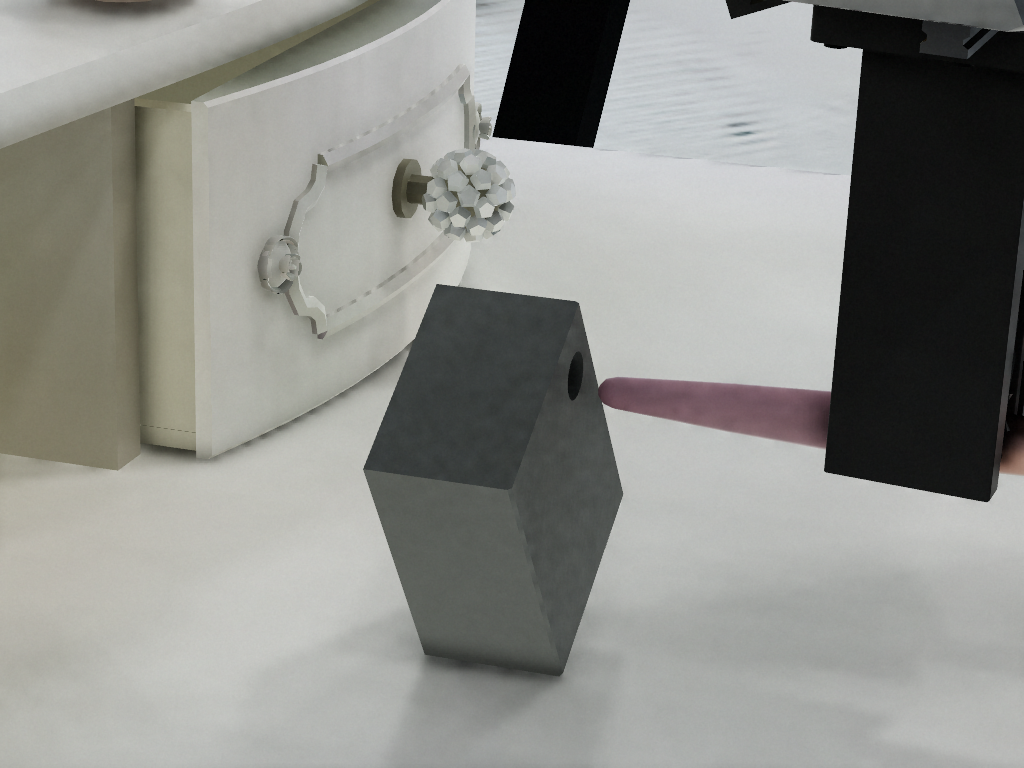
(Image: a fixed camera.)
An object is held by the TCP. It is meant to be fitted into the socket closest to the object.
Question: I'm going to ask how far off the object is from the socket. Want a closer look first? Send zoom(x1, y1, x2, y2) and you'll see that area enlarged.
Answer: zoom(520, 240, 820, 540)
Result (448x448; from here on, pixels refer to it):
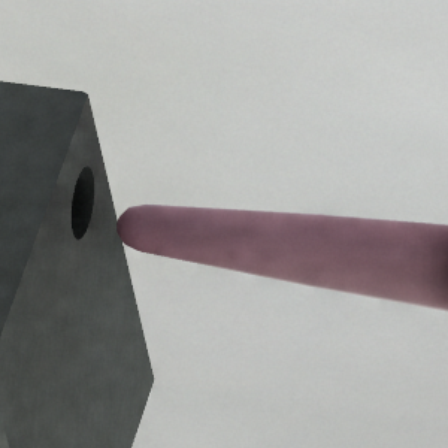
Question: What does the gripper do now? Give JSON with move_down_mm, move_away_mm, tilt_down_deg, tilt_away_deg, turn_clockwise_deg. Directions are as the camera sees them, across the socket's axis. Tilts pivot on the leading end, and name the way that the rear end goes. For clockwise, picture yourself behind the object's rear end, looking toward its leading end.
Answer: {"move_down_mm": -2.0, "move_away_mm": -6.8, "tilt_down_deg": 0, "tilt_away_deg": 1, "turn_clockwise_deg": 0}
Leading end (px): (119,224)
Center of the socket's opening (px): (82,203)
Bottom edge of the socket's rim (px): (77,240)
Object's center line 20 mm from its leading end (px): (280,245)
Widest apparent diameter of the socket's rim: 73 px
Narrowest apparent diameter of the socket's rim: 21 px
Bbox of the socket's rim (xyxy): [71, 166, 94, 239]
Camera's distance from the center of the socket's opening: 56.7 cm
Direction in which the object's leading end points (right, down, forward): [-0.94, -0.12, 0.33]
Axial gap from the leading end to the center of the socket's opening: 0.29 cm
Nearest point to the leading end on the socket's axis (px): (105,206)
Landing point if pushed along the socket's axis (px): (97,221)
